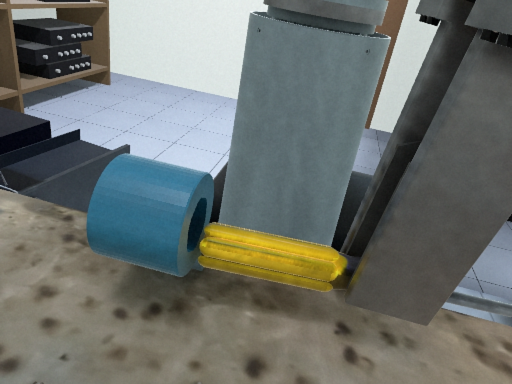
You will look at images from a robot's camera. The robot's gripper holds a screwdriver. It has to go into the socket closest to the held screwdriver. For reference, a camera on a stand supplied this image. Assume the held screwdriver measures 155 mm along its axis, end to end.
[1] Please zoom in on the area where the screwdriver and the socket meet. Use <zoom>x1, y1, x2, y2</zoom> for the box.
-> <zoom>150, 124, 410, 384</zoom>
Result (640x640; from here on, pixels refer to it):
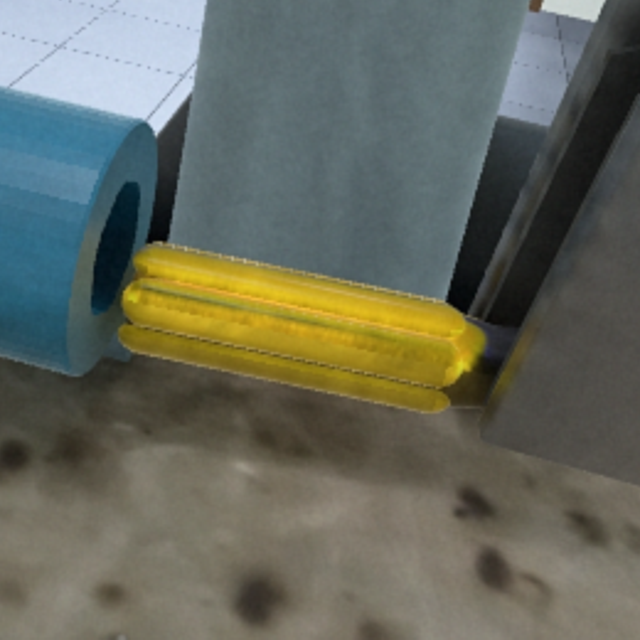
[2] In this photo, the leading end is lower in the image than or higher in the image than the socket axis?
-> Lower
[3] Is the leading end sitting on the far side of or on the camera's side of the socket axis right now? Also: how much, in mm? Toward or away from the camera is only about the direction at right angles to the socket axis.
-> Far side, 8.6 mm
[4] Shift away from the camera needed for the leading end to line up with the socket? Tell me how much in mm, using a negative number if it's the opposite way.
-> -8.6
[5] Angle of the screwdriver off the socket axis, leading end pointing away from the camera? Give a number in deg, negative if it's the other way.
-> -6.2
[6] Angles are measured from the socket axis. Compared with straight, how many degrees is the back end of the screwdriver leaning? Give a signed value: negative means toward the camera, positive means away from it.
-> +6.2°
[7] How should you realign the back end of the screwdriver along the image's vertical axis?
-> Tilt it down
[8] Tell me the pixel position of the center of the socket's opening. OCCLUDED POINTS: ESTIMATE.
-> [116, 247]
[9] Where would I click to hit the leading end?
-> [129, 292]
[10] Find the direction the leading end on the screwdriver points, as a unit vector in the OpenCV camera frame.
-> [-0.98, -0.21, 0.00]
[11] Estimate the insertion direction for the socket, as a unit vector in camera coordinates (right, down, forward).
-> [-0.97, -0.23, 0.11]
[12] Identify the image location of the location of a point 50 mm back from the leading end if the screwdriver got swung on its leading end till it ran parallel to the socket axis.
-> [459, 377]
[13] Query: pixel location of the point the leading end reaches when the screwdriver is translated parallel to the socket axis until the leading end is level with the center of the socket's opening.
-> [119, 289]
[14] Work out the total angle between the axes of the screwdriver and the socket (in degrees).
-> 6.6°
